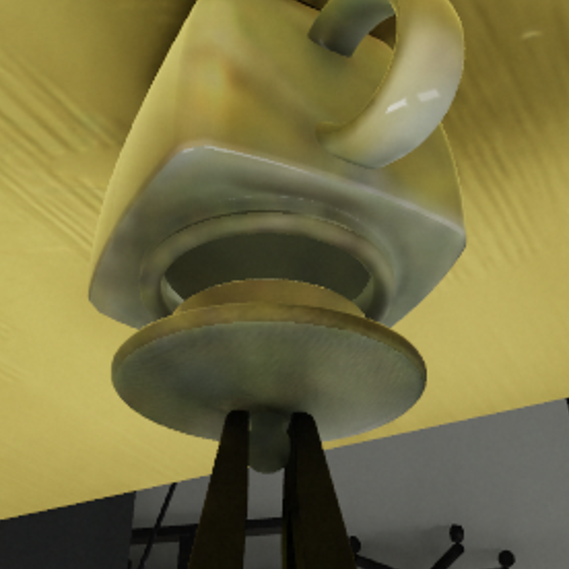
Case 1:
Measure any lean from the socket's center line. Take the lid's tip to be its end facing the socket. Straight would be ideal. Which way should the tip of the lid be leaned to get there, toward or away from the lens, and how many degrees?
Away from the lens, 4°
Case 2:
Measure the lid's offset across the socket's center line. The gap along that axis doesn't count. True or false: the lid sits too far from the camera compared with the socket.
True
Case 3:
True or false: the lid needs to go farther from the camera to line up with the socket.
False
